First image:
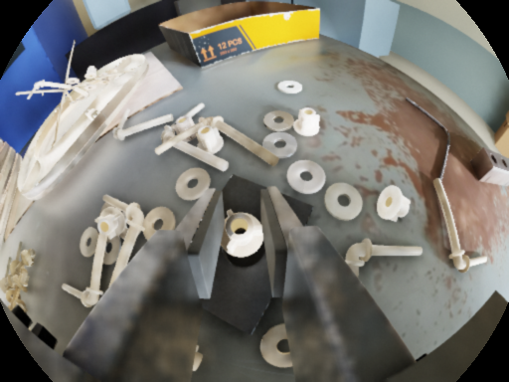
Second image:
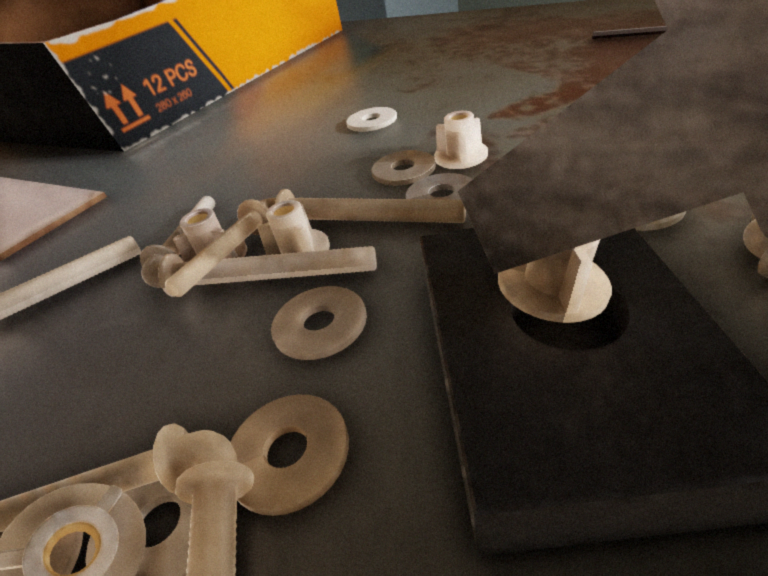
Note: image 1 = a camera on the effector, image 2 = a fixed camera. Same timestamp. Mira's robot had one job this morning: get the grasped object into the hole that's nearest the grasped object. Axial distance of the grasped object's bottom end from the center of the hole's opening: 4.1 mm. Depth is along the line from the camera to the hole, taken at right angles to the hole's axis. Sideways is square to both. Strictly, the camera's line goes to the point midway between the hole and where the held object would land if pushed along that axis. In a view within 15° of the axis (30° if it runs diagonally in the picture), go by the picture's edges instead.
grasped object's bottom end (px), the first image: (241, 234)
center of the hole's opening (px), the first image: (243, 244)
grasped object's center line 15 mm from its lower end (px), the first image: (239, 228)
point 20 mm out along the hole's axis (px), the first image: (236, 234)
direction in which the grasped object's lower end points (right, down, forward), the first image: [-0.03, 0.43, 0.90]
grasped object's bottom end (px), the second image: (551, 285)
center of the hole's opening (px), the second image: (567, 308)
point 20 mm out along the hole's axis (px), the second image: (578, 234)
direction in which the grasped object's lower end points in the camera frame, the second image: [0.02, 0.75, 0.66]
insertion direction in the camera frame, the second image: [0.17, 0.75, 0.64]
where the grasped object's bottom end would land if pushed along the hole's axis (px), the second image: (550, 299)
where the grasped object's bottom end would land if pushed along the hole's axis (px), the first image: (242, 237)
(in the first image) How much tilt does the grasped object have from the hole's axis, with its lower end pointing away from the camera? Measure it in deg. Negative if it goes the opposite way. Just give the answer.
7
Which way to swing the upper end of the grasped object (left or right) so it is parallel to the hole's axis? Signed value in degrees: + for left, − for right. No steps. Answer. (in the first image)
4
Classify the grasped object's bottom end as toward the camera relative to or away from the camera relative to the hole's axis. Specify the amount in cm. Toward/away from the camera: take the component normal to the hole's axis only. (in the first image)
away, 0.42 cm
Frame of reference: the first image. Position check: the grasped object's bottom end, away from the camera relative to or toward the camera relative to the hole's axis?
away
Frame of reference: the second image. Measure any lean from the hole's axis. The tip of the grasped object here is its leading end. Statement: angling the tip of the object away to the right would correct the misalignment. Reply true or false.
true
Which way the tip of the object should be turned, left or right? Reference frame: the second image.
It should be turned to the right.
